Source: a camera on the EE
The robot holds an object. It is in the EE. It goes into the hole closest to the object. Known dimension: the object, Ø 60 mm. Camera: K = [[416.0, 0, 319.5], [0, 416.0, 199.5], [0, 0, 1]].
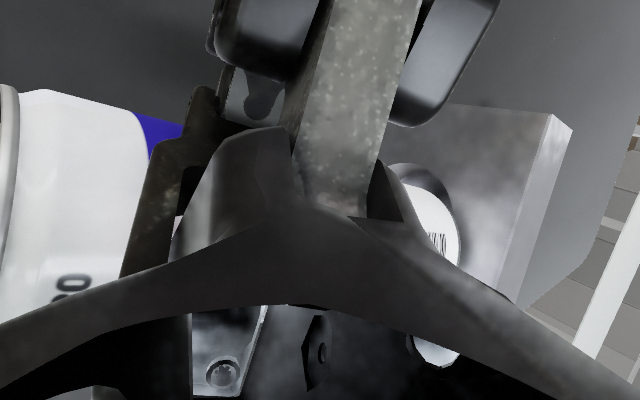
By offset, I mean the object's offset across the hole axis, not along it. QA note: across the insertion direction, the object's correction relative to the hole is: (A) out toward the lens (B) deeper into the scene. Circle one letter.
B

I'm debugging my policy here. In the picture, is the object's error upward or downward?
Downward

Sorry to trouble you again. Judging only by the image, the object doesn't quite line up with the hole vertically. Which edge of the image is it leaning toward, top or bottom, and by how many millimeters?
Bottom, 12 mm

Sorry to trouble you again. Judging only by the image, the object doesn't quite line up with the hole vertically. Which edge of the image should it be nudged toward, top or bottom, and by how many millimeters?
Top, 12 mm
